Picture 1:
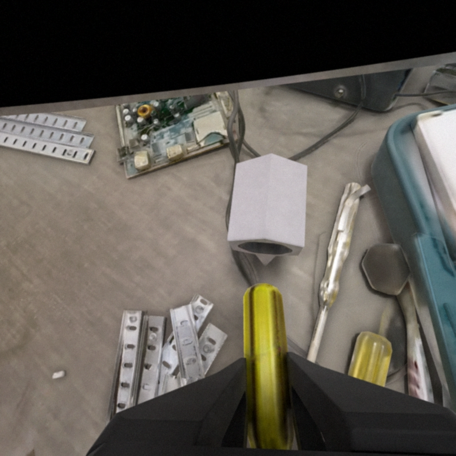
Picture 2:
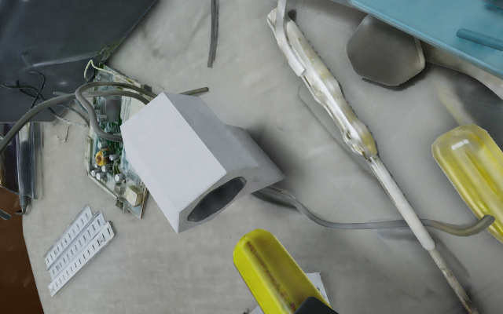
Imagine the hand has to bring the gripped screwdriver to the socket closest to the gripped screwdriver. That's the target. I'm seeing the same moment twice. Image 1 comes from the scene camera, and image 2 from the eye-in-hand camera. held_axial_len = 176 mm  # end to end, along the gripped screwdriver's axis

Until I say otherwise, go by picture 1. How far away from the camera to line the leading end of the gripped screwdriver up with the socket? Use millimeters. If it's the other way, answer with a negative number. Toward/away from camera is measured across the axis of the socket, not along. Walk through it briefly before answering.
Picture 1: leading end at (261, 285), socket at (264, 248)
Picture 2: leading end at (245, 238), socket at (218, 199)
Let g be the gap along the axis, d the offset away from picture 1's camera, and s the offset to the right in picture 1
s ≈ -0.2 mm
In picture 1 it looks 18.8 mm out along the axis: 0.98 g + 0.21 d = 18.8
In picture 2 it looks -0.6 mm across the axis (right is positive): 0.61 d + 0.79 s = -0.6
Solving: g = 19.3 mm, d = -0.7 mm
Answer: 0.7

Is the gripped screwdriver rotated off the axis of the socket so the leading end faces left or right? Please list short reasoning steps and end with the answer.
Leading end at (261, 285)
50 mm back along its center line: (269, 401)
If it were straight, that would be at (252, 394)
The difference has a component of 16.6 px right
At about 2.3 px/mm, that's 16.6 / 2.3 = 7.2 mm
Its rear end leans asin(7.2 / 50) = 8° that way, so its leading end points left
Answer: Left

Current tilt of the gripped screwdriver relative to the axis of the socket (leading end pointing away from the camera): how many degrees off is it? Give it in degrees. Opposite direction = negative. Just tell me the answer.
11
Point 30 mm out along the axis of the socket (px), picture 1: (260, 306)
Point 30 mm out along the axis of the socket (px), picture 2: (263, 260)
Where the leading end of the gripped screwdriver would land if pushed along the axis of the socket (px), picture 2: (217, 200)
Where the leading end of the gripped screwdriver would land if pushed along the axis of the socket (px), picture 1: (264, 248)
